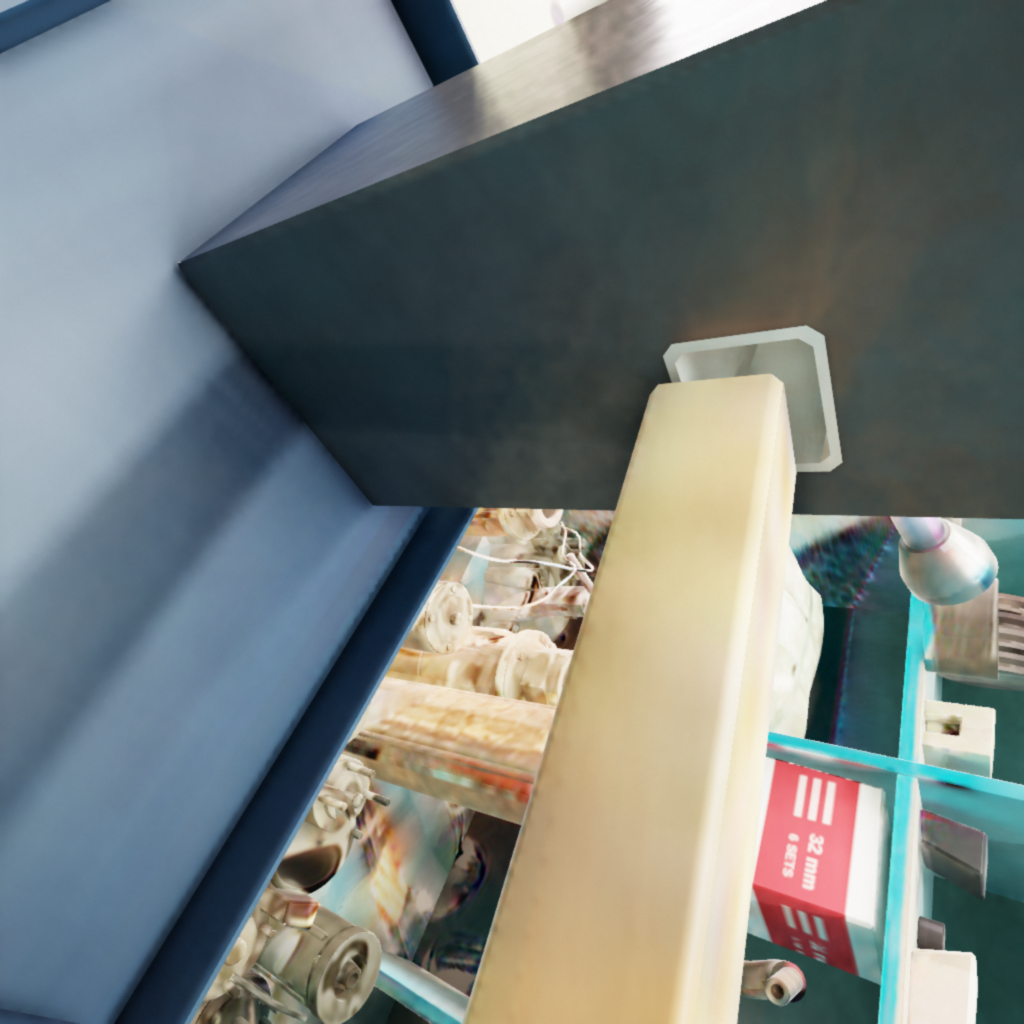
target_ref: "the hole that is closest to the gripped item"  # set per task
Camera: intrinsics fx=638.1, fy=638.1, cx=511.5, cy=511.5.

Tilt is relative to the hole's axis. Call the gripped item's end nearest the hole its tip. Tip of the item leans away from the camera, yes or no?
No
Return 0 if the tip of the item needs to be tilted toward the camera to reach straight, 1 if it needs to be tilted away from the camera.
1
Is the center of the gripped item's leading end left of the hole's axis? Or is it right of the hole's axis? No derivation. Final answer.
left
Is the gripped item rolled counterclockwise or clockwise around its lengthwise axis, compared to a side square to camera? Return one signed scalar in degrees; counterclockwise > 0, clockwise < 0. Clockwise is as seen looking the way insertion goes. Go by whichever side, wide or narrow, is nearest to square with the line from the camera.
17
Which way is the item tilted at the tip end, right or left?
Left
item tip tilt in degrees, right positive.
-5
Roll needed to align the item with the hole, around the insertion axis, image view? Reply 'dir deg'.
ccw 3
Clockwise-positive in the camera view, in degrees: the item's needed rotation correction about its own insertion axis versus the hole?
-3°
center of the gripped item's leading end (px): x=726, y=425
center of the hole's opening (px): x=753, y=409
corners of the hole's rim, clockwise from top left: x=672, y=354, x=811, y=336, x=831, y=462, x=708, y=465
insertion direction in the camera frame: [0.40, -0.74, 0.54]
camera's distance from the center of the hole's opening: 7.7 cm
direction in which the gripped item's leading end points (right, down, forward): [0.32, -0.79, 0.53]
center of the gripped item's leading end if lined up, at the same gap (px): x=746, y=431
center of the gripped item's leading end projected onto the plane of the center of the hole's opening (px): x=733, y=404
